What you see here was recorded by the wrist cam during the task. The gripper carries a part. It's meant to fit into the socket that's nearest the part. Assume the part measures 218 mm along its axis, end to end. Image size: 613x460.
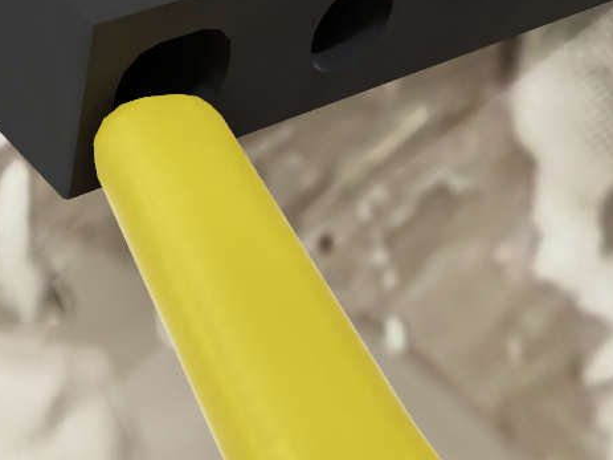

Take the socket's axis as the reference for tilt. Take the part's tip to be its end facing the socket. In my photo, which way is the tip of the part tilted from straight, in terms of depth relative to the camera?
Away from the camera
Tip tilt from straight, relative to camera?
12° away from the camera.
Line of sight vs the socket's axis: 55°
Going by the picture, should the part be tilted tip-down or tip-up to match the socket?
tip-down
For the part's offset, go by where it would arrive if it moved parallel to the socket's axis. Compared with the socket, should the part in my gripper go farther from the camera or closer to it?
It should go farther from the camera.
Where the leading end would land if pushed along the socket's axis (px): [135, 116]
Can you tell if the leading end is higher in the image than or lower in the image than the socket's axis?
Lower
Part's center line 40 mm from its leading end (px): [292, 400]
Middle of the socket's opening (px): [172, 85]
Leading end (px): [153, 133]
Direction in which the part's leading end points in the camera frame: [-0.37, -0.74, 0.57]
